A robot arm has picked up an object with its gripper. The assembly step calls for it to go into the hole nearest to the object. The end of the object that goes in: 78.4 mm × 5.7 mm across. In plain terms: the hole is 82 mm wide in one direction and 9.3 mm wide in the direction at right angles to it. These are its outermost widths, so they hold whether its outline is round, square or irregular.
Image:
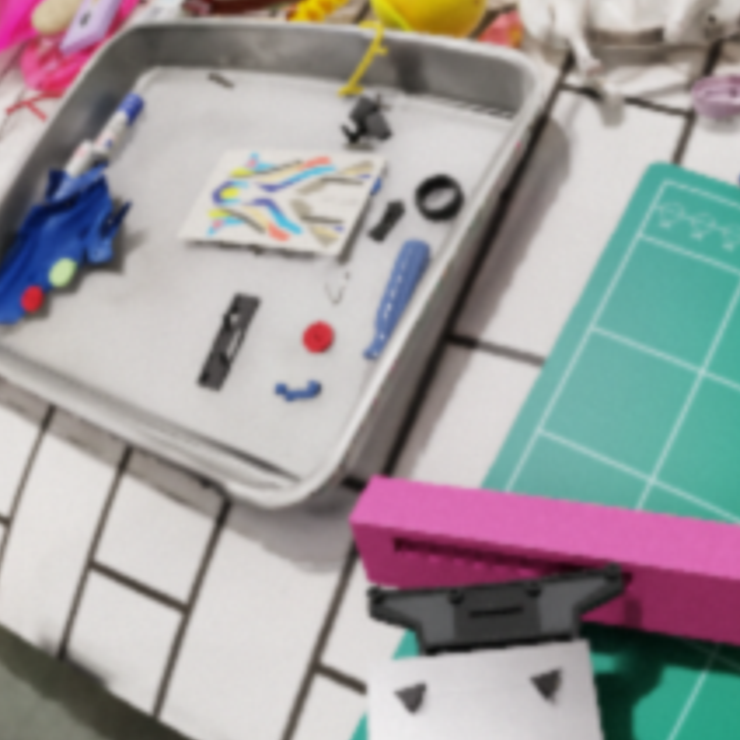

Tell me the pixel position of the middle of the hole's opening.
[508, 563]
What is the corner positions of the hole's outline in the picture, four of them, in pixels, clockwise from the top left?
[391, 536], [632, 572], [631, 591], [396, 554]
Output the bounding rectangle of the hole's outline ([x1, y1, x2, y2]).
[391, 536, 632, 591]
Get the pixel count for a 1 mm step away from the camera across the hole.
1.9
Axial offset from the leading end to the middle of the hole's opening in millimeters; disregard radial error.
16 mm
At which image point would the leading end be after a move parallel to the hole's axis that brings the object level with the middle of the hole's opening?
[507, 542]
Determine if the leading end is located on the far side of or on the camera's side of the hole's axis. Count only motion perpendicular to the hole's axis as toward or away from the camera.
Camera's side
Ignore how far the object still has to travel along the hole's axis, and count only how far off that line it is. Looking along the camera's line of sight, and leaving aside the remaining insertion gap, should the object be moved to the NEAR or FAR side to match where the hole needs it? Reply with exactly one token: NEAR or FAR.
FAR
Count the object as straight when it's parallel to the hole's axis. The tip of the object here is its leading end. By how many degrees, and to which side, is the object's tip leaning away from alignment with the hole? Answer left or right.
18 degrees, left
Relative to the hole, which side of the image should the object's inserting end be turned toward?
Right
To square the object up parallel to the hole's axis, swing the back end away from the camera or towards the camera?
Away
